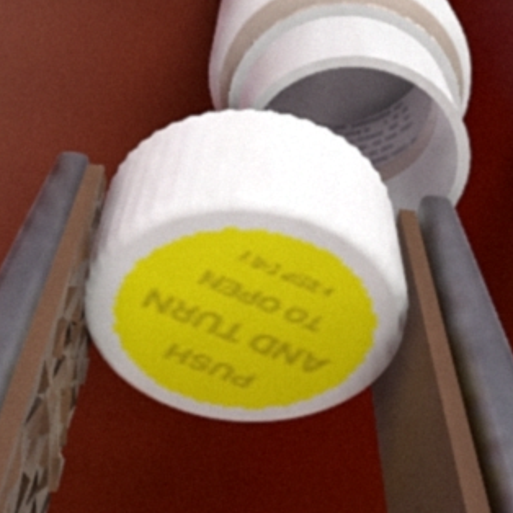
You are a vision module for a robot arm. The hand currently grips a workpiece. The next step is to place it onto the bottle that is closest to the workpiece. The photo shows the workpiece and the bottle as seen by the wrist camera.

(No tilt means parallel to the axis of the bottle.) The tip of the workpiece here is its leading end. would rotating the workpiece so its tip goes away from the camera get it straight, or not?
yes

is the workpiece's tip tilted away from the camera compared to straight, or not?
no

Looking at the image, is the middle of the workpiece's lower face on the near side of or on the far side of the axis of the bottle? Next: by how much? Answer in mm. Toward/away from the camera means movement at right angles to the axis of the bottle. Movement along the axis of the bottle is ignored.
6 mm to the far side

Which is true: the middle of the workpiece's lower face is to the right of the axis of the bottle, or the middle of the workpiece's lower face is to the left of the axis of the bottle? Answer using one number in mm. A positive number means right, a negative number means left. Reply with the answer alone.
-14

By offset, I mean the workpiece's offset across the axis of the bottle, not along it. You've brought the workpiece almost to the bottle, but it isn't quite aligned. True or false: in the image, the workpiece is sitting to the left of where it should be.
True

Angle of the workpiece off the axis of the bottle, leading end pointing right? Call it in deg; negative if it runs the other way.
0
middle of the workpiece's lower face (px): (247, 224)
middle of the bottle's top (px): (350, 162)
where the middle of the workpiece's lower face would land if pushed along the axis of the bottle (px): (249, 202)
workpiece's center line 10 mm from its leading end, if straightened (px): (244, 279)
